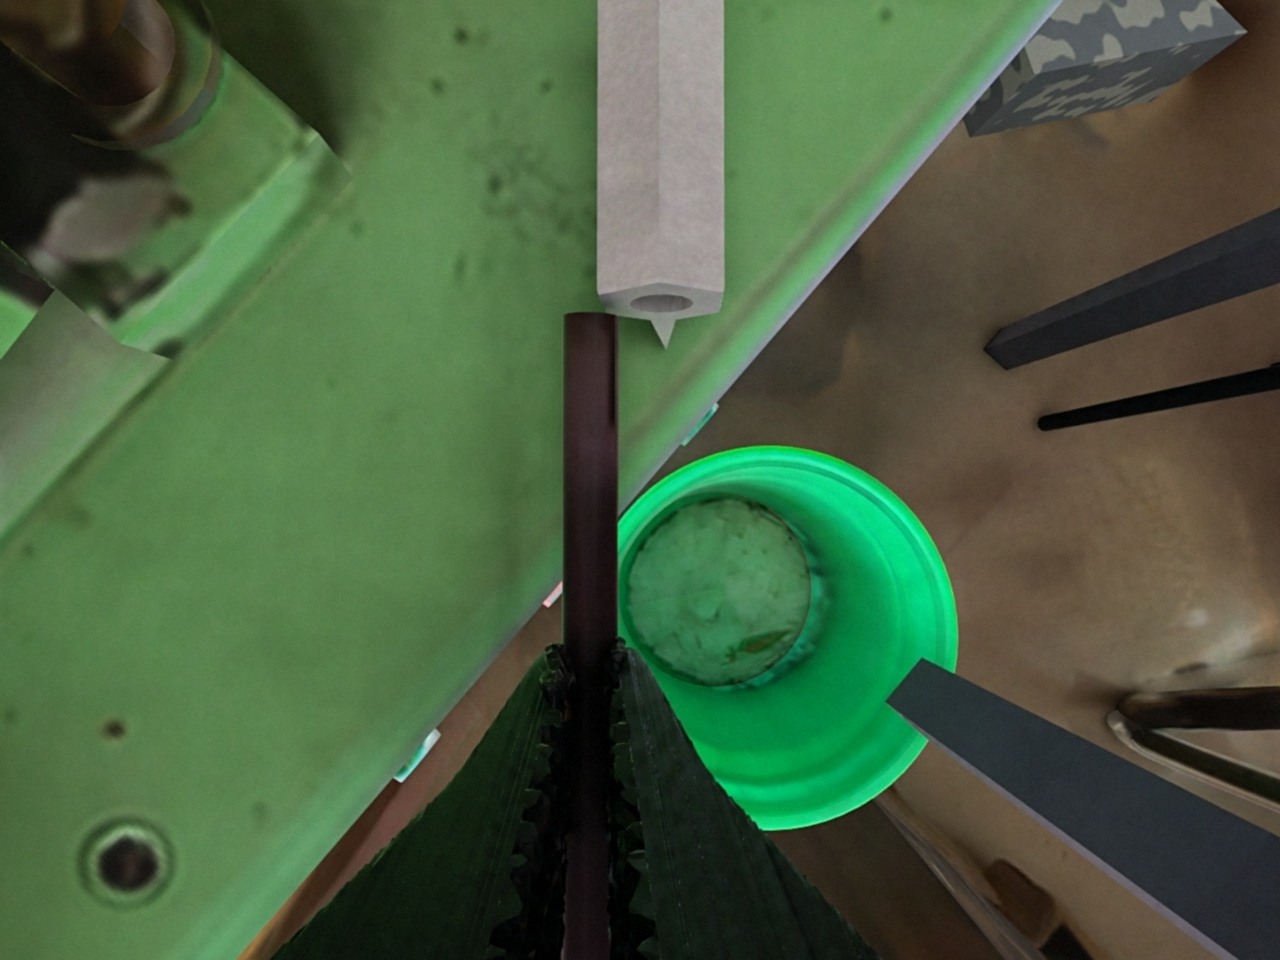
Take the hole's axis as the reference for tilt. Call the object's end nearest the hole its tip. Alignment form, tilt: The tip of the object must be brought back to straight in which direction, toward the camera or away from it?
The tip must be brought back 5° away from the camera.
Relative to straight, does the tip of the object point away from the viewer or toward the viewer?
toward
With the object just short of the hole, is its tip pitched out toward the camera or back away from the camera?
Out toward the camera
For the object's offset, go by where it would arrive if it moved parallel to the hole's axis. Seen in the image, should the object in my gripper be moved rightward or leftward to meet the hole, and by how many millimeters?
Rightward, 9.5 mm
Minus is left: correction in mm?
9.5 mm
